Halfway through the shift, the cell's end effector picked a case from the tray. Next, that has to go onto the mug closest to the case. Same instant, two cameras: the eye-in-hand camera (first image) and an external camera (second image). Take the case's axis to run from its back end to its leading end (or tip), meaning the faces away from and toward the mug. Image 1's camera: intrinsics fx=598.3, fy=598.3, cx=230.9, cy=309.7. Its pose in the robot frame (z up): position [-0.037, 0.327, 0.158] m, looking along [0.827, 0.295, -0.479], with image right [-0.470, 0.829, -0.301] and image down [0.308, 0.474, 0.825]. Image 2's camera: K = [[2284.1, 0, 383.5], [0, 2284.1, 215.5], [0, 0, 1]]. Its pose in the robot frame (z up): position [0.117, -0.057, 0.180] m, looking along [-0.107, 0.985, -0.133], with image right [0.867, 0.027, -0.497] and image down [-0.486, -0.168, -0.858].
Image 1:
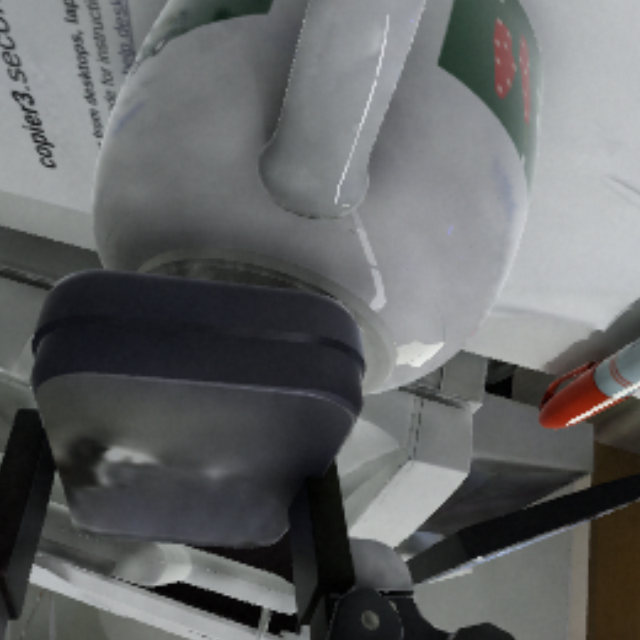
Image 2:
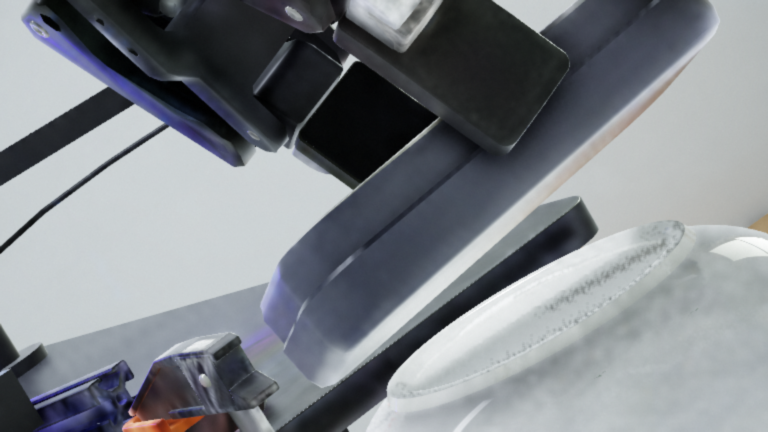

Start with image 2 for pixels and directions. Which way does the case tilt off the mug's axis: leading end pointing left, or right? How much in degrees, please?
Right, 13°
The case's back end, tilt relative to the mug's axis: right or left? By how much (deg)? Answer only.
Left, 13°
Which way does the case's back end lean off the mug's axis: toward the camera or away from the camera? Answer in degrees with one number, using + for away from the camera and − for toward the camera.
12
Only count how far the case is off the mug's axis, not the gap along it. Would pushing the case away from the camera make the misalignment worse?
No
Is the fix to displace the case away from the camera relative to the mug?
Yes
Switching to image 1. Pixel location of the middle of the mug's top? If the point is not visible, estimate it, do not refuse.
(255, 341)
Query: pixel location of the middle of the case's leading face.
(193, 402)
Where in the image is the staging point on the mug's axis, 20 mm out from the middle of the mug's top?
(231, 413)
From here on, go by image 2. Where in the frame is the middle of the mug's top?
(534, 307)
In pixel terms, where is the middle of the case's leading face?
(521, 211)
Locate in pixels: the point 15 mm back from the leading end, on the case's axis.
(468, 153)
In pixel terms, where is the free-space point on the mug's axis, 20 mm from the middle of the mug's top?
(484, 219)
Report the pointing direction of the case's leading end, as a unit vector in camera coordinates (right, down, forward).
[0.67, 0.74, -0.09]
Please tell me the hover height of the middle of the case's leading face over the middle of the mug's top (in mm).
19 mm
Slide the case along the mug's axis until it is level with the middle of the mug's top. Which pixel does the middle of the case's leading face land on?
(569, 296)
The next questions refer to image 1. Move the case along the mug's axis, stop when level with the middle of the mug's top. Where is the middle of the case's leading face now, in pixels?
(217, 335)
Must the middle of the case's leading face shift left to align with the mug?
No
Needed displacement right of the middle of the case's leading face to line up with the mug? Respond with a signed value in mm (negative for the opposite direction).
10
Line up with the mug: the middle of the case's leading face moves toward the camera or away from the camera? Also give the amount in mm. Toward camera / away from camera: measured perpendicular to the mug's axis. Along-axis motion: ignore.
Toward, 4 mm
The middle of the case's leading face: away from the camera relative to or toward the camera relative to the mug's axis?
Away
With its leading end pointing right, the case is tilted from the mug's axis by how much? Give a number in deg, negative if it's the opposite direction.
-15
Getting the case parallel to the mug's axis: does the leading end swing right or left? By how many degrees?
Right, 15°
